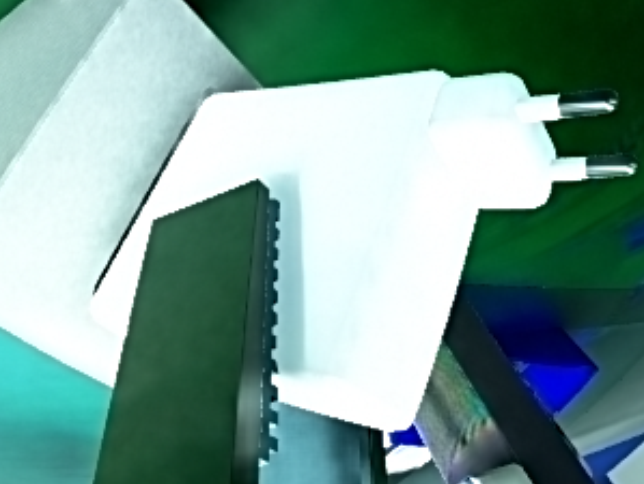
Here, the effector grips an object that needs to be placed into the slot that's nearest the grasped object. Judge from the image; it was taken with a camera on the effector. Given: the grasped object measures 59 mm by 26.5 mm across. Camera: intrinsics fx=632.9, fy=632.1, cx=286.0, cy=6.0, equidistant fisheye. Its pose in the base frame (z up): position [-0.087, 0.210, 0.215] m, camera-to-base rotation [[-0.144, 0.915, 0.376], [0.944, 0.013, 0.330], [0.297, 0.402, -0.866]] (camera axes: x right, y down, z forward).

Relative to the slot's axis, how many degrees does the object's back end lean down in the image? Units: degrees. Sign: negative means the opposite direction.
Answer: 0

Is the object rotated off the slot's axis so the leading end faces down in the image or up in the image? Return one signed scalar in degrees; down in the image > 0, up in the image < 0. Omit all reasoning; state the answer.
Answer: 0

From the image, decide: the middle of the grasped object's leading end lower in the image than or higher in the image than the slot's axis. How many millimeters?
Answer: 2.6 mm lower

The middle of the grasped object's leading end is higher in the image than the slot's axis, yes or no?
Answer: No

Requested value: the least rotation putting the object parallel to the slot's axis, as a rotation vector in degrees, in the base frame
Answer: [1, 0, 1]

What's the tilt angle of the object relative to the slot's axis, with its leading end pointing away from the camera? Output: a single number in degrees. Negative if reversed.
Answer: -1

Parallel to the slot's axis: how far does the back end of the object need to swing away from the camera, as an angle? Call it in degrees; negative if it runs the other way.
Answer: -1

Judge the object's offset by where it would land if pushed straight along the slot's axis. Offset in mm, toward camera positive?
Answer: 5.6 mm

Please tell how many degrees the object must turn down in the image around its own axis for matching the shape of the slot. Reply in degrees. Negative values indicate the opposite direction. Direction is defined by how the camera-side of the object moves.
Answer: 1

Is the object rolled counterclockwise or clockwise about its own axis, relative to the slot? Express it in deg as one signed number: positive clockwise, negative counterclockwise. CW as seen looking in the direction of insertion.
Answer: 1

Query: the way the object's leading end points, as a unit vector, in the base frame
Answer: [0.50, -0.50, -0.71]

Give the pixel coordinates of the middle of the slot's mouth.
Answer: (191, 215)

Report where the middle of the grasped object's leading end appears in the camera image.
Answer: (183, 225)

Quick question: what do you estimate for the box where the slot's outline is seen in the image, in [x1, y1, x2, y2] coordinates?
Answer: [87, 81, 274, 350]

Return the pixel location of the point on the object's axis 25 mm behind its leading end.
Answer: (264, 235)

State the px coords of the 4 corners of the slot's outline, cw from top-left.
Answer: (209, 81), (274, 146), (175, 350), (87, 298)

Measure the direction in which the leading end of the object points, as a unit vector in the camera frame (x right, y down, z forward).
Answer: [-0.75, 0.16, 0.64]

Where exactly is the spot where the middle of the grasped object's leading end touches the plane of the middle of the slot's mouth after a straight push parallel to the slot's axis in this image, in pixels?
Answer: (171, 223)
